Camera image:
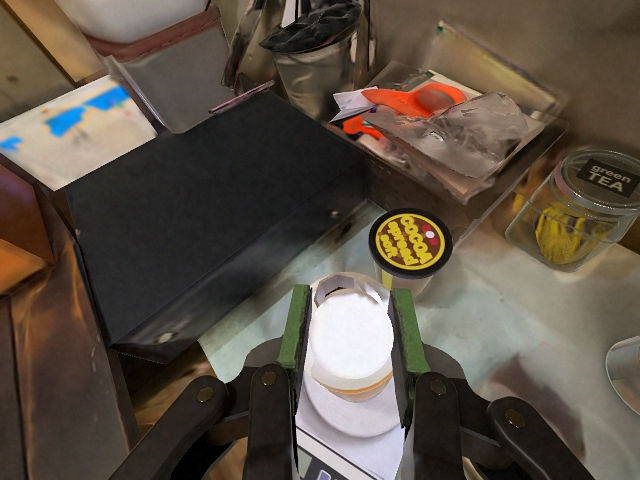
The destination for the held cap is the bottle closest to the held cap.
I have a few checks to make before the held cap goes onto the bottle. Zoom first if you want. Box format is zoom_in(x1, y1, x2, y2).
zoom_in(220, 240, 450, 470)
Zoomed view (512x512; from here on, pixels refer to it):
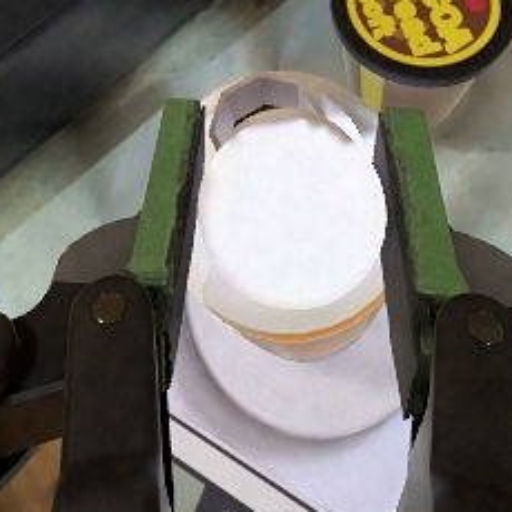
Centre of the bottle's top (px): [266, 124]
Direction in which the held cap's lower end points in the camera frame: [0.09, 0.08, 0.99]
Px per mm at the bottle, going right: 4.3
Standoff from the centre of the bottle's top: 8.3 mm
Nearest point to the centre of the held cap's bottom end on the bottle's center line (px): [263, 110]
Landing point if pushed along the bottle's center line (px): [290, 199]

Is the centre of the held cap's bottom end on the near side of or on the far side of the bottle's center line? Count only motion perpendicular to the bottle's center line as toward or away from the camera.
Near side

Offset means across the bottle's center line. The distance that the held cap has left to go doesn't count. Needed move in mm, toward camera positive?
-17.9 mm

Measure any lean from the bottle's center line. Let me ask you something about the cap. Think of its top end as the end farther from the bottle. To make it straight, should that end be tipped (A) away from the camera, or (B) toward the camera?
A

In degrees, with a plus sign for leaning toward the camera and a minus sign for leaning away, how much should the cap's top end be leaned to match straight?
-28°
